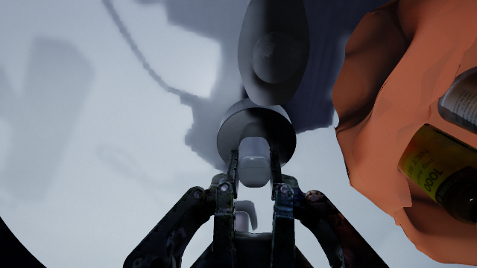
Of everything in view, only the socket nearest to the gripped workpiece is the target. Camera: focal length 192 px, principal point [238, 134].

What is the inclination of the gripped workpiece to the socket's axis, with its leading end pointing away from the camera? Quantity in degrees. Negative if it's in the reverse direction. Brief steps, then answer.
If it were straight, the gripped workpiece would be seen about 35° from end-on
It's seen about 51° from end-on
Its back end leans 51 - 35 = 16° further from the camera, so its leading end points nearer to the camera
=> -16
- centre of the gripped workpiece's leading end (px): [254, 154]
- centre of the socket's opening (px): [256, 145]
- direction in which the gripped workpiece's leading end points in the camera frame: [0.05, -0.71, 0.70]
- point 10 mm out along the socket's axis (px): [256, 150]
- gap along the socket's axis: 9.7 mm
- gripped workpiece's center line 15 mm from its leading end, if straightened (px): [254, 164]
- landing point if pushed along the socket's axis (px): [253, 148]
